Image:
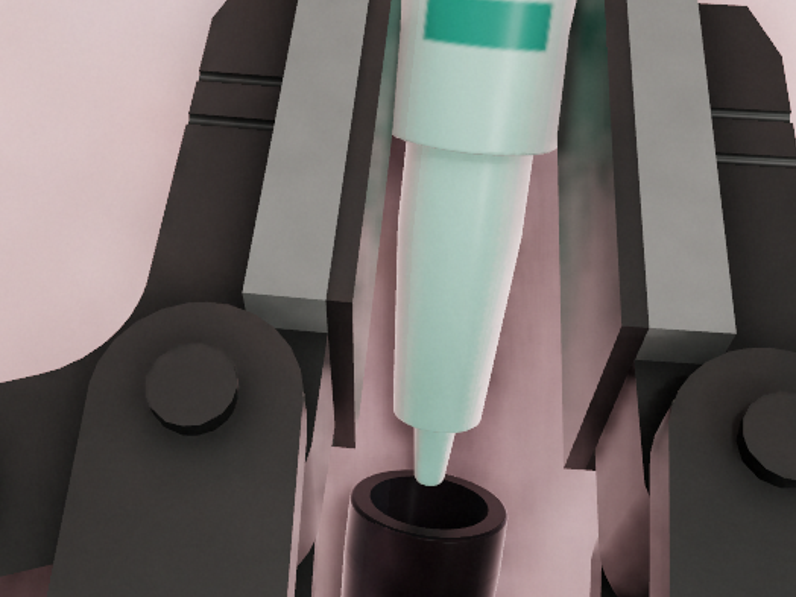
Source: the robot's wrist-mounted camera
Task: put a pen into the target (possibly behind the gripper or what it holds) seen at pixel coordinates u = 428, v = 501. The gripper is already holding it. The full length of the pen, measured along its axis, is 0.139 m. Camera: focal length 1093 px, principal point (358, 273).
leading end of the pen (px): (428, 482)
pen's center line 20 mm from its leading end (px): (450, 303)
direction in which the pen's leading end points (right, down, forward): [-0.09, 0.94, 0.32]
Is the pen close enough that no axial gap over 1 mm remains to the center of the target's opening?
yes
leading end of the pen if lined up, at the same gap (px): (429, 494)
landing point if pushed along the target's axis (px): (427, 488)
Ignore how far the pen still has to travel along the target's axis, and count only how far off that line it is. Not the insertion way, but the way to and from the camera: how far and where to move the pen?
3.0 mm closer to the camera
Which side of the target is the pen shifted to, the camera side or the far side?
The far side, 3.0 mm.
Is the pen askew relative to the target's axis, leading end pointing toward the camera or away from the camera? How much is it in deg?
5° away
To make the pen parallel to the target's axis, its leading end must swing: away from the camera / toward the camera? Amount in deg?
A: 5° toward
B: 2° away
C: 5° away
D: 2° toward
A
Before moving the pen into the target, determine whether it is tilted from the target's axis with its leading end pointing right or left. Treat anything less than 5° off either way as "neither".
neither
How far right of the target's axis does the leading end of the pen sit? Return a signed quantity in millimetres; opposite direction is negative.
-0.3
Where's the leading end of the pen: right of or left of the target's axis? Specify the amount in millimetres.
0.3 mm left
